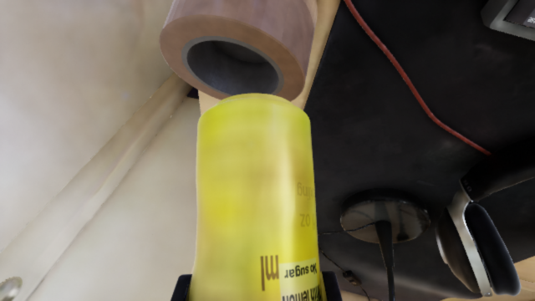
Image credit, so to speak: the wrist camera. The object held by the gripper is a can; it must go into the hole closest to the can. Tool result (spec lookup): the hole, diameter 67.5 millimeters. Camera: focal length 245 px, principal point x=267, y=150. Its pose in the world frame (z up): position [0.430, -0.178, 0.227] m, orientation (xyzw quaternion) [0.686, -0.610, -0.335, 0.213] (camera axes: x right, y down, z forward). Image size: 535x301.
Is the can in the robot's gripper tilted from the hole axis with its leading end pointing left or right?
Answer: Left

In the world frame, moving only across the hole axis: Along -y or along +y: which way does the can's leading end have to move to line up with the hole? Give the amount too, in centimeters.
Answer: 2.56 cm +y

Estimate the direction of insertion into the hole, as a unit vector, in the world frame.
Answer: [0.47, -0.01, -0.88]

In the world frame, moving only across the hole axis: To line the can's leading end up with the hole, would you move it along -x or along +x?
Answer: -x

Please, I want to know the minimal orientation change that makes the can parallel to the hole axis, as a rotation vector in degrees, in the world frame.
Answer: [-11, 1, -6]

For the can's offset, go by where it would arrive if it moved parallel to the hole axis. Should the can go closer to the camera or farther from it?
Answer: Farther

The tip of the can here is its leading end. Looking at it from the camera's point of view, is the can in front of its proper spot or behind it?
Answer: front

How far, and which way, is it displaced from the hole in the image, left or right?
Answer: 19.9 mm right

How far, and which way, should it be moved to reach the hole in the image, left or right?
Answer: 19.9 mm left
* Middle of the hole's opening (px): x=233, y=74
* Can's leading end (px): x=254, y=113
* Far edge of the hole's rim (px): x=230, y=94
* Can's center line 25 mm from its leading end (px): x=255, y=152
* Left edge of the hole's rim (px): x=186, y=59
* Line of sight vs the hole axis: 60°
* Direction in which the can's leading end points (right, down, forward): [-0.02, -0.96, 0.27]

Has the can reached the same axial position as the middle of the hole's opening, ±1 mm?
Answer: No
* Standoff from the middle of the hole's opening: 3.48 cm
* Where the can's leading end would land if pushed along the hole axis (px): x=266, y=64
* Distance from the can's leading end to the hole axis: 3.06 cm
